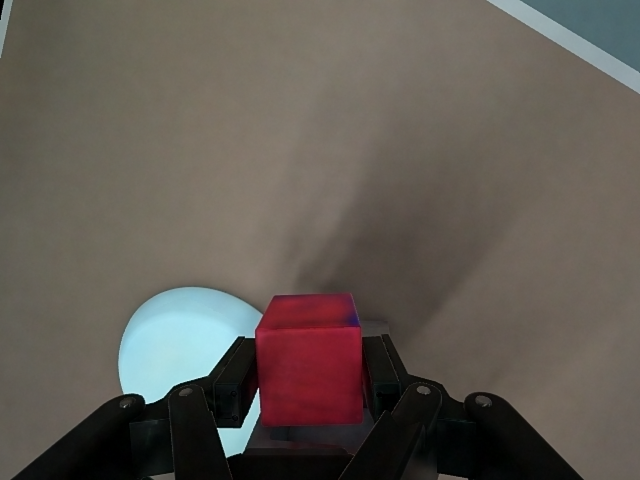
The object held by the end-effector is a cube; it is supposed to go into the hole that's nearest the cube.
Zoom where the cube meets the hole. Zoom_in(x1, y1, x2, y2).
zoom_in(230, 230, 460, 460)
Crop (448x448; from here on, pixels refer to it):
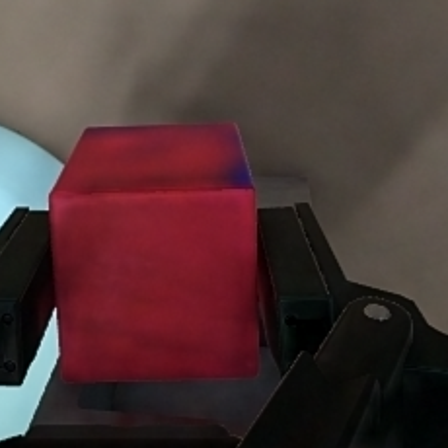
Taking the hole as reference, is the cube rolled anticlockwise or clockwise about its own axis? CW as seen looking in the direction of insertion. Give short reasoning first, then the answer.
Across its leading end, its midline runs from [78, 319] to [249, 315]
Matched to the hole, that would run from [81, 312] to [249, 322]
So it's rolled about 7° anticlockwise
Answer: anticlockwise
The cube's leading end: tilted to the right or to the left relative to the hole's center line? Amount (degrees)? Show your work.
Leading end at [163, 317]
30 mm back along its center line: [159, 218]
If it were straight, that would be at [157, 224]
The difference has a component of 2.3 px to the right
At about 3.61 px/mm, that's 2.3 / 3.61 = 0.6 mm
Its rear end leans asin(0.6 / 30) = 1° that way, so its leading end points to the left
Answer: left, 1°
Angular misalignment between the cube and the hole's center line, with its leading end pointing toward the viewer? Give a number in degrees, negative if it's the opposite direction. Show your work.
If it were straight, the cube would be seen about 50° from end-on
It's seen about 55° from end-on
Its rear end leans 55 - 50 = 5° away from the viewer, so its leading end points toward the viewer
Answer: 5
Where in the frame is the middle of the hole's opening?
[191, 333]
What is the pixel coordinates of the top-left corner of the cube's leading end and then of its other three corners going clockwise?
[92, 270], [240, 266], [260, 382], [60, 386]
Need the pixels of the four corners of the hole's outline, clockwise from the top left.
[124, 268], [281, 275], [289, 425], [74, 408]
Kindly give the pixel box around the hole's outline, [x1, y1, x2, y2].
[74, 268, 289, 425]
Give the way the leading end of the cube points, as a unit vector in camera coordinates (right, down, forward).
[0.04, 0.99, 0.13]
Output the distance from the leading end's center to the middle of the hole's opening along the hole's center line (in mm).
5.2 mm
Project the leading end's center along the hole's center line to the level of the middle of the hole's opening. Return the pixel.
[164, 333]
